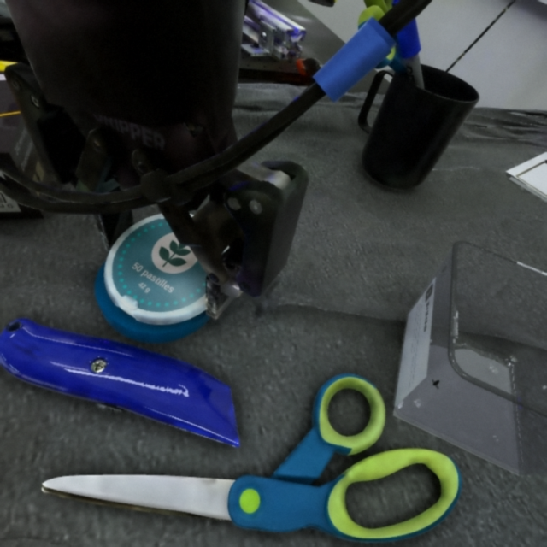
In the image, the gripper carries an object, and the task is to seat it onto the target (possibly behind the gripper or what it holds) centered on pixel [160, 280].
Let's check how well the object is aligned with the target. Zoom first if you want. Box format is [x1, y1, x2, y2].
[10, 140, 260, 390]
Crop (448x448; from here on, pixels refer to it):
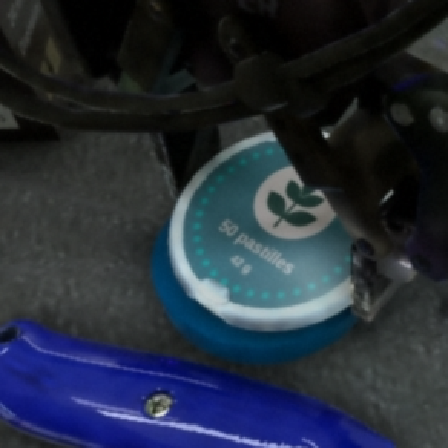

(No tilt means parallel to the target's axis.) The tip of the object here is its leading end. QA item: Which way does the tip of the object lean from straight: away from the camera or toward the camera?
The tip leans 10° away from the camera.

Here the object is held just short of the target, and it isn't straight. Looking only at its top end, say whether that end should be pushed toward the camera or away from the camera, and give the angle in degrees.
Away from the camera, 10°

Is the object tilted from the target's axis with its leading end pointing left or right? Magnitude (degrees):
13 deg right

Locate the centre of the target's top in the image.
(270, 251)

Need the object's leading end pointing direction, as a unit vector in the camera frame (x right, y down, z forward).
[-0.02, 0.45, 0.89]

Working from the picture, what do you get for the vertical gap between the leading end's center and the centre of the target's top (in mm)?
13.6

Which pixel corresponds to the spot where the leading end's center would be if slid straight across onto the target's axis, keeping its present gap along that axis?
(268, 227)

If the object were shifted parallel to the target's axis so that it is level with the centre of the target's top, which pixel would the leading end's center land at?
(287, 248)

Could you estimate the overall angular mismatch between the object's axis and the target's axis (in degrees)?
17
